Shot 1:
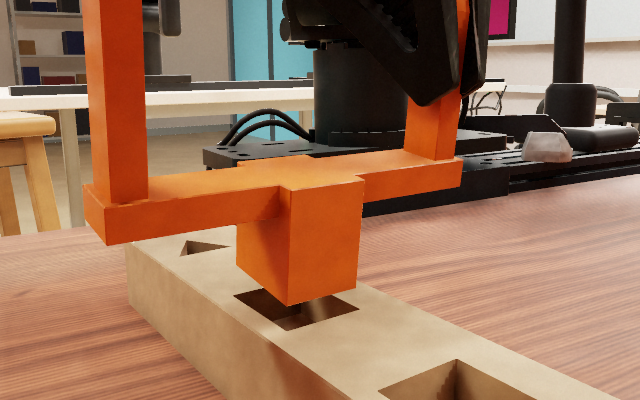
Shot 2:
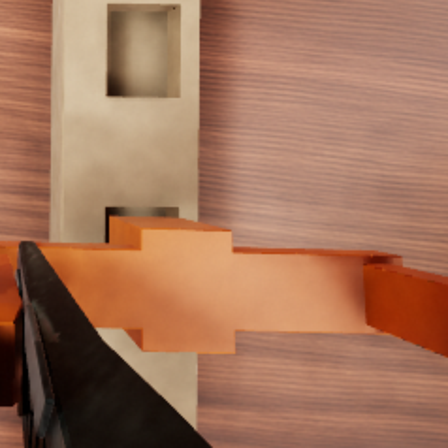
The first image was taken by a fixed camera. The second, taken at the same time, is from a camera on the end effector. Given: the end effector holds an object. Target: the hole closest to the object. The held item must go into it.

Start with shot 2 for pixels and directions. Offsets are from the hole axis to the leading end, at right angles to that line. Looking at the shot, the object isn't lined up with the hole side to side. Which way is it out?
Left
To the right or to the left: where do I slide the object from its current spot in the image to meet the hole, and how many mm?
To the right, 1.0 mm
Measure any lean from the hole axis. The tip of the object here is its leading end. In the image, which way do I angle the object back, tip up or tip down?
Tip up
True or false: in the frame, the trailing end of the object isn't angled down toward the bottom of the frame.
True
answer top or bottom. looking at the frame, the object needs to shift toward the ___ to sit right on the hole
top
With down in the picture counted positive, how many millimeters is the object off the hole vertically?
1.3 mm
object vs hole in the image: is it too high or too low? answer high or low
low
